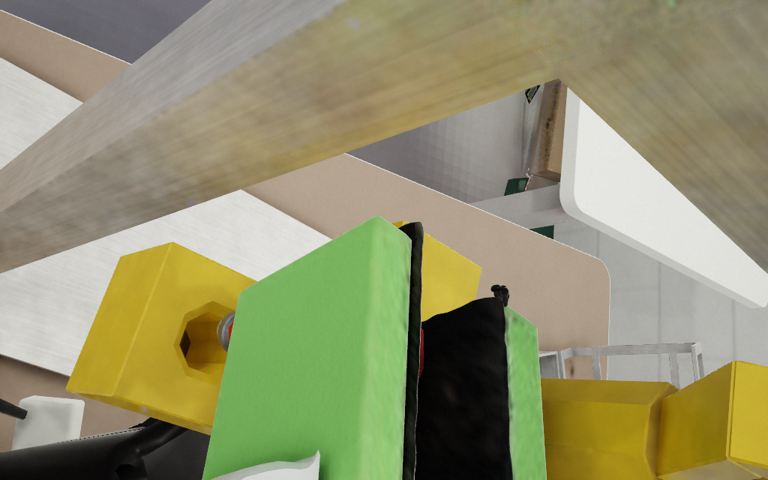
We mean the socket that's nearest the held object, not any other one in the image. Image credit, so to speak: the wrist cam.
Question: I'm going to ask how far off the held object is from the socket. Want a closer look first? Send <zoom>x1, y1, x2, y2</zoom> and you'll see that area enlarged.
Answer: <zoom>130, 240, 290, 400</zoom>
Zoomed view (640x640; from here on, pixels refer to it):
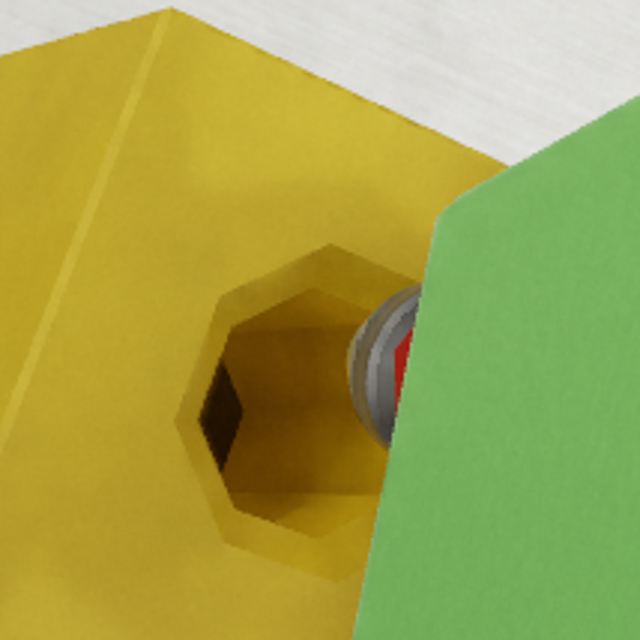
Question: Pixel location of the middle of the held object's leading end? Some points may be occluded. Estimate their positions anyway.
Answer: (389, 358)
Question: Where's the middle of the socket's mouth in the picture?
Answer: (333, 411)
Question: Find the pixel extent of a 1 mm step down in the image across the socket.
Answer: 26.2
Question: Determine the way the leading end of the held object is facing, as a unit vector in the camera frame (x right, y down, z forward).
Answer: [-0.61, -0.02, 0.79]
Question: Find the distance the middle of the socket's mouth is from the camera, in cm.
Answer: 11.3 cm
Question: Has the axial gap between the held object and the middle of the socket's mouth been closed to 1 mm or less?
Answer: Yes
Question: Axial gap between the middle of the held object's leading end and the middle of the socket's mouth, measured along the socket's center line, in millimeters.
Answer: 1 mm
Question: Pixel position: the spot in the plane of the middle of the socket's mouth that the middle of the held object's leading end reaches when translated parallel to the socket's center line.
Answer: (378, 359)
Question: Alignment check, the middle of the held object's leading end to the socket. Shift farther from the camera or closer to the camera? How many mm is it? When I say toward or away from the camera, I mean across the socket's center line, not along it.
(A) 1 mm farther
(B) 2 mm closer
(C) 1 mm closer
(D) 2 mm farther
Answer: B
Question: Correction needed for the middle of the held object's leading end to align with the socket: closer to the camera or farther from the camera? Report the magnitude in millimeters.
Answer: 2 mm closer
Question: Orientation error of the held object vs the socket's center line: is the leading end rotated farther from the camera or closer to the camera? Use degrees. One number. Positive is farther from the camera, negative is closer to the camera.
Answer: 3
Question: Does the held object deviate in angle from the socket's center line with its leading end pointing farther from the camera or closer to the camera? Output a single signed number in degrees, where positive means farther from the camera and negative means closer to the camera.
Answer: 3
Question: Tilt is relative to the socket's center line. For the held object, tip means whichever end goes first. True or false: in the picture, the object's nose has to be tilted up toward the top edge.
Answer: False
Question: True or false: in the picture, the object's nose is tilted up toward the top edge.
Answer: True
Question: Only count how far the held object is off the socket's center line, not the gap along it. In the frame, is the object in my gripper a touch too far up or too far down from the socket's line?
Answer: up
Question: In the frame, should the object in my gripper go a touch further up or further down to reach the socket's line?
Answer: down
